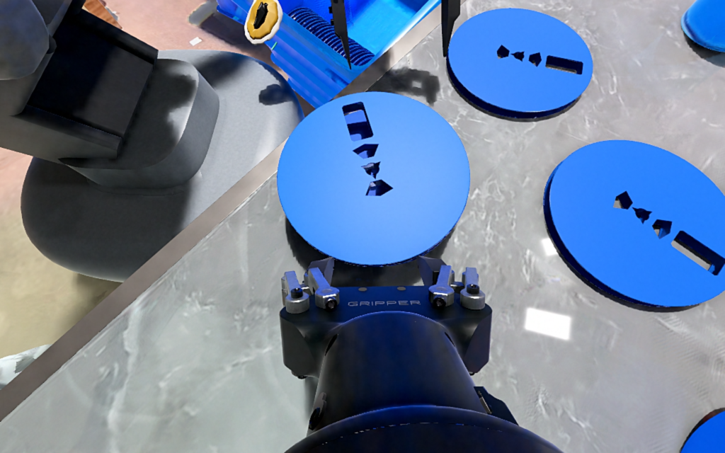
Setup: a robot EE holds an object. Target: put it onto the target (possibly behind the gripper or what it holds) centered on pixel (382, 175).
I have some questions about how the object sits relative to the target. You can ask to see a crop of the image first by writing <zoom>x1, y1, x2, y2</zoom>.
<zoom>220, 70, 540, 390</zoom>
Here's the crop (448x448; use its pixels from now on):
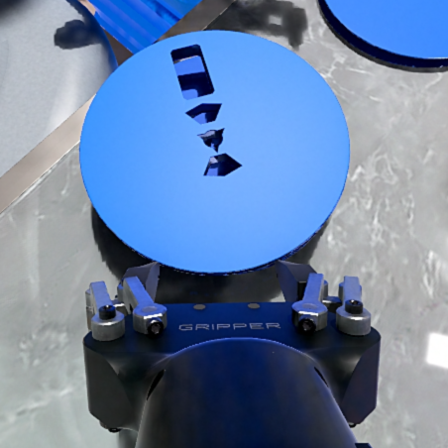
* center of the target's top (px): (227, 147)
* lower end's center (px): (212, 147)
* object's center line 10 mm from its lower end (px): (212, 139)
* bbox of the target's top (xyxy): [109, 52, 348, 265]
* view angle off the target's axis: 29.5°
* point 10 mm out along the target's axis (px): (227, 140)
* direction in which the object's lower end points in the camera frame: [0.04, 0.29, 0.95]
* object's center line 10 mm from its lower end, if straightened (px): (212, 139)
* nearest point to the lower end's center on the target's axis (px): (228, 133)
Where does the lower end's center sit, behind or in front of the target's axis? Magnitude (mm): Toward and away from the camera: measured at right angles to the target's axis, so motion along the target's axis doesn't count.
in front, 11 mm
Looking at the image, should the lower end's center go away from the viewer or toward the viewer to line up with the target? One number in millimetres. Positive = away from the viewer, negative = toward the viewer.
11
